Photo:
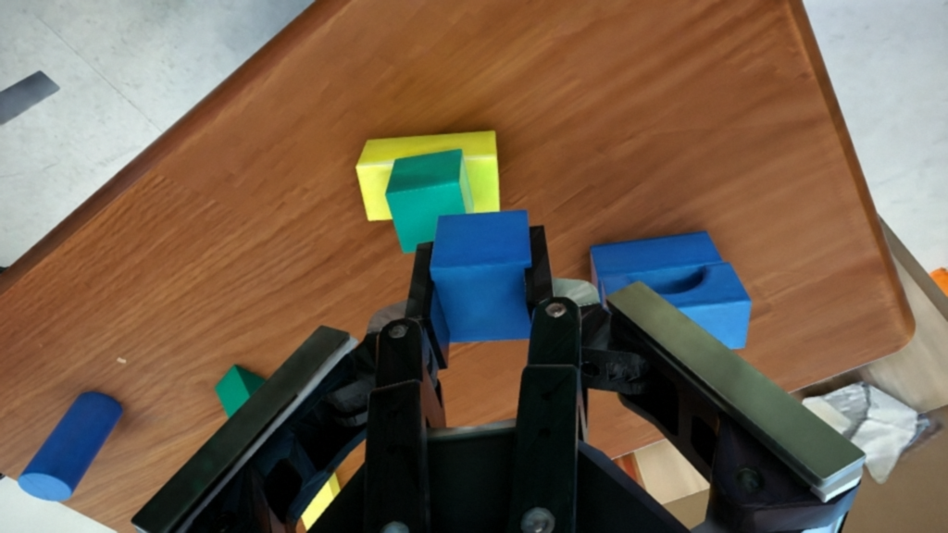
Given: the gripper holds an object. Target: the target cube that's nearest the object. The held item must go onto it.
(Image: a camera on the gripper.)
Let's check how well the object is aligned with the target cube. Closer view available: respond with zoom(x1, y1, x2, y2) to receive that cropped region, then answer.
zoom(290, 20, 590, 320)
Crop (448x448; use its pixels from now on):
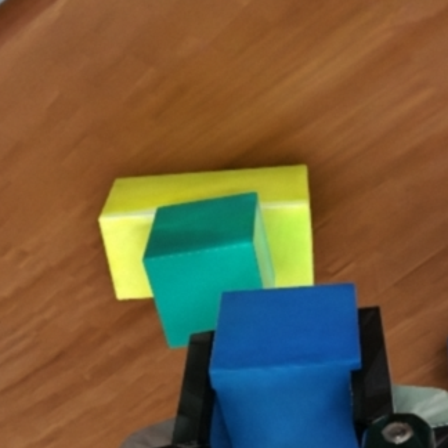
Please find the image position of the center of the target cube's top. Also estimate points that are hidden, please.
[209, 298]
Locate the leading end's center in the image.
[293, 342]
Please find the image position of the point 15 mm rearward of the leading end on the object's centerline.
[292, 383]
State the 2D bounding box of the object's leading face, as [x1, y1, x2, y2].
[221, 280, 360, 397]
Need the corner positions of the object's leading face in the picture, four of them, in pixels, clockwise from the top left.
[221, 290], [355, 280], [360, 390], [238, 397]
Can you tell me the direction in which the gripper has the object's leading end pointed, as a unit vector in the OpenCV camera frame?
[0.03, -0.60, 0.80]
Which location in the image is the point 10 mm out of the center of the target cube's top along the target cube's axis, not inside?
[206, 319]
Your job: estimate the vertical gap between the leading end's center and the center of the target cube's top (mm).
33.1
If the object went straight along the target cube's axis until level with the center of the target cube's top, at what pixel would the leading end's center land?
[294, 267]
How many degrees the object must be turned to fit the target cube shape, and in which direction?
5° counterclockwise
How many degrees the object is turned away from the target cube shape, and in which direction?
5° clockwise
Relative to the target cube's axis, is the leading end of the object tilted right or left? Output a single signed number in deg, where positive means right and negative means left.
1
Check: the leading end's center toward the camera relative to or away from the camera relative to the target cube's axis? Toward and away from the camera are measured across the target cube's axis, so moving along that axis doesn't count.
Toward
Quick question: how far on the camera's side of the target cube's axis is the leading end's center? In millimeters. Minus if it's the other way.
11.3
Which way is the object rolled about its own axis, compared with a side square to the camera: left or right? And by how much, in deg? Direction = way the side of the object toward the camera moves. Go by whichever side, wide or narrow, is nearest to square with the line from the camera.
6 deg left
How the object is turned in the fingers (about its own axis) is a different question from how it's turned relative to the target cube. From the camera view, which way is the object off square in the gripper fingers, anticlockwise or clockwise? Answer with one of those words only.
clockwise
